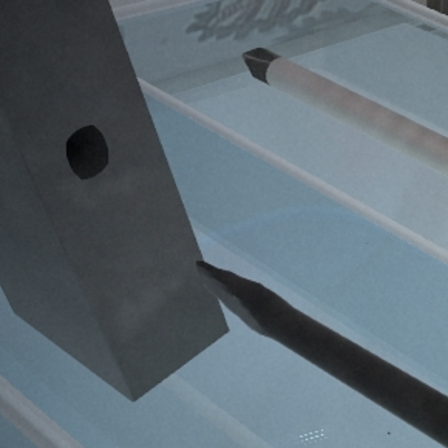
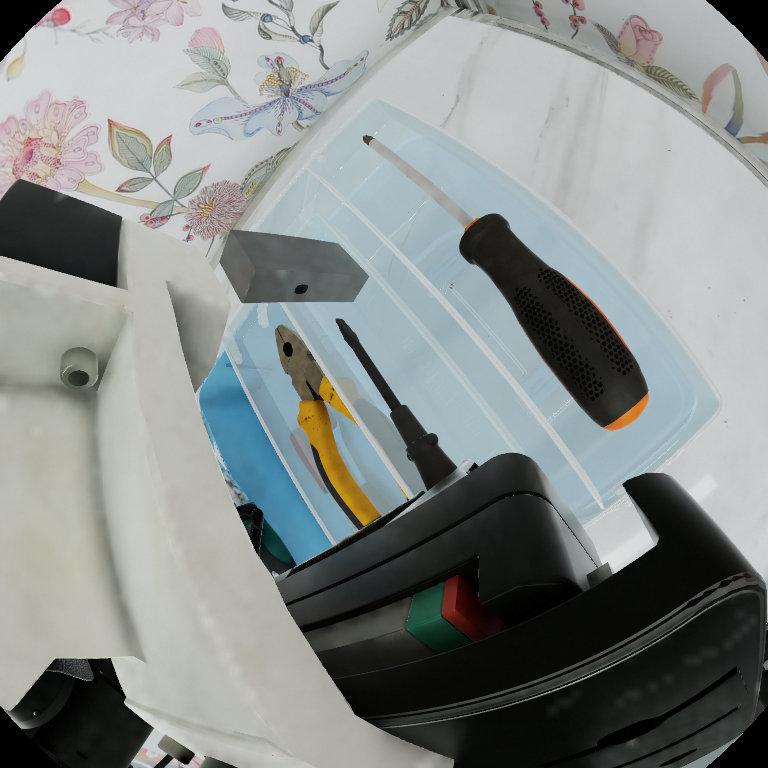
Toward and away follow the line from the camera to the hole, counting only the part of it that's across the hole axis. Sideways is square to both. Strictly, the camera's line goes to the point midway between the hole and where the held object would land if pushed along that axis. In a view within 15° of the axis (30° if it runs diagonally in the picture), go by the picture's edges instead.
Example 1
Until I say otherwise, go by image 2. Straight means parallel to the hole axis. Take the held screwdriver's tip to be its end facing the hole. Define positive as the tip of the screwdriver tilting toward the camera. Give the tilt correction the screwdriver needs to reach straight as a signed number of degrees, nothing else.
3
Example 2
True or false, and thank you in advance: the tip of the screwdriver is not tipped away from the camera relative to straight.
False
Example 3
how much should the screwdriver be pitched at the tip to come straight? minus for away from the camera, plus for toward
+3°
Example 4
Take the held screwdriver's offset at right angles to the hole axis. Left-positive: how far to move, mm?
5.1 mm
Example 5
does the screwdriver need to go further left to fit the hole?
yes
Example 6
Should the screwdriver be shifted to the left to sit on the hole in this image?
Yes
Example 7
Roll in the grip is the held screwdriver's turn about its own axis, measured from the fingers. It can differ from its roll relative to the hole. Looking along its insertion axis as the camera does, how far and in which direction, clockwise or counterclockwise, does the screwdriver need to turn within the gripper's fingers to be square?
It needs to turn 19° clockwise in the fingers.
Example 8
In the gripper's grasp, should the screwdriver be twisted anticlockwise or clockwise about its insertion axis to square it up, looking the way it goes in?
Clockwise
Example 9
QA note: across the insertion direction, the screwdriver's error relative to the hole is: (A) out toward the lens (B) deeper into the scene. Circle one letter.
B
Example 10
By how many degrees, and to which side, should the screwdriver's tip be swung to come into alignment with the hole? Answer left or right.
4 degrees, left
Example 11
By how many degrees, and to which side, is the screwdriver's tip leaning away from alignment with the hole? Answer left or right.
4 degrees, right
